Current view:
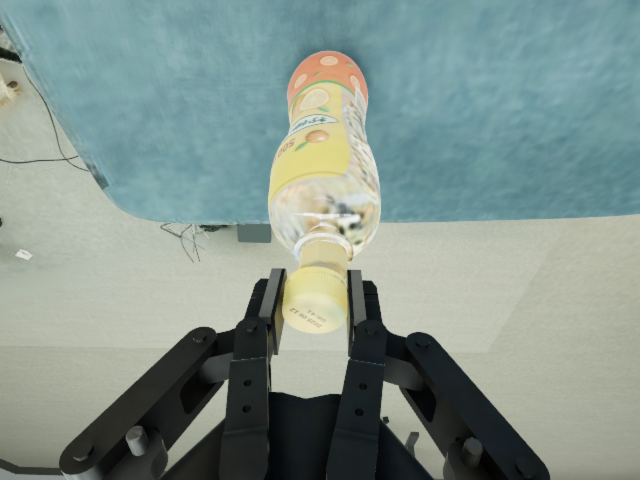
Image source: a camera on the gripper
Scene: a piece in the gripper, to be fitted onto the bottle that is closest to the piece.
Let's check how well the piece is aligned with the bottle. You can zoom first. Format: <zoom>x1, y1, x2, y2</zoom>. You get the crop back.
<zoom>260, 230, 360, 330</zoom>
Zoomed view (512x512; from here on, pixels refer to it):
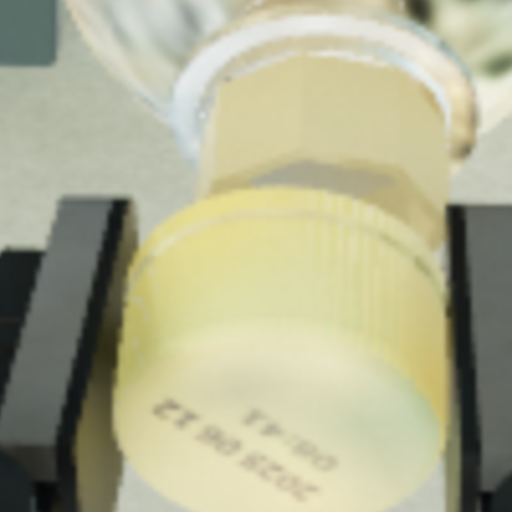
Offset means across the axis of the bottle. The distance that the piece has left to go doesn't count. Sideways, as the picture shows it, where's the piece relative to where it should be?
Too far left
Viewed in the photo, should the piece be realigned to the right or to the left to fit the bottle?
Right
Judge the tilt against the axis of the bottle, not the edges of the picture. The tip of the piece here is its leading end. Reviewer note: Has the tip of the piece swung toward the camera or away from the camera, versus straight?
The tip has swung 4° away from the camera.
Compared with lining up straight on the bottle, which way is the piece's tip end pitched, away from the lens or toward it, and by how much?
Away from the lens, 4°
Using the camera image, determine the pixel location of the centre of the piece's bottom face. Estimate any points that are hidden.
[287, 297]
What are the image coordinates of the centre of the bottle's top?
[320, 233]
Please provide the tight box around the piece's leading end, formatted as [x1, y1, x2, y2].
[126, 185, 448, 397]
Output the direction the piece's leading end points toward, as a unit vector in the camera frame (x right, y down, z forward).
[0.04, -0.67, 0.74]
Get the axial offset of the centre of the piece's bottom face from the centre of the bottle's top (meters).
0.008 m
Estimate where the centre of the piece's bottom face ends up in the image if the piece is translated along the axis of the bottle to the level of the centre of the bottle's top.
[290, 234]
